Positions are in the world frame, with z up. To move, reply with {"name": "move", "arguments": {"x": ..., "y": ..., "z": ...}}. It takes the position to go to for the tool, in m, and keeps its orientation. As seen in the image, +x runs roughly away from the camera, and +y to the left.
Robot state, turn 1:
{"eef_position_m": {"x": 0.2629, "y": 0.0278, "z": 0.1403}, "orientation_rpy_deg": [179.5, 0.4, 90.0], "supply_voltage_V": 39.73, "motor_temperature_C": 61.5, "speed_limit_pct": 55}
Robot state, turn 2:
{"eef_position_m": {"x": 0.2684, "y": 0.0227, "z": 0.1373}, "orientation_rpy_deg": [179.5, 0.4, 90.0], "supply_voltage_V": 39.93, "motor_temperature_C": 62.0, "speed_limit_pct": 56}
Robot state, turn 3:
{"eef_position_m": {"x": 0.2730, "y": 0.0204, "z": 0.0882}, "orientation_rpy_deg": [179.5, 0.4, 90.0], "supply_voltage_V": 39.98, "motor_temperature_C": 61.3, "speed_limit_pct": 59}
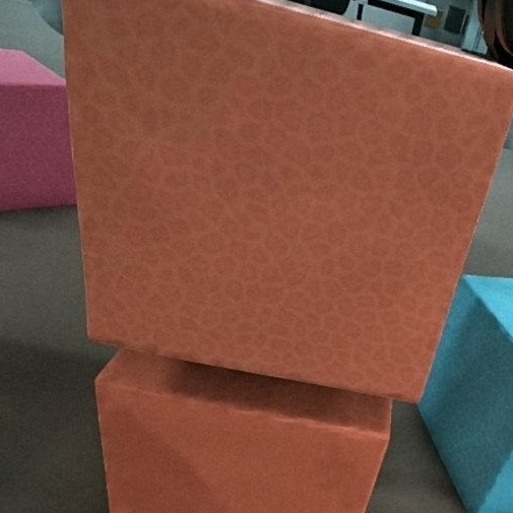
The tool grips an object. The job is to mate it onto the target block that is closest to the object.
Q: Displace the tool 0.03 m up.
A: {"name": "move", "arguments": {"x": 0.2730, "y": 0.0204, "z": 0.1182}}
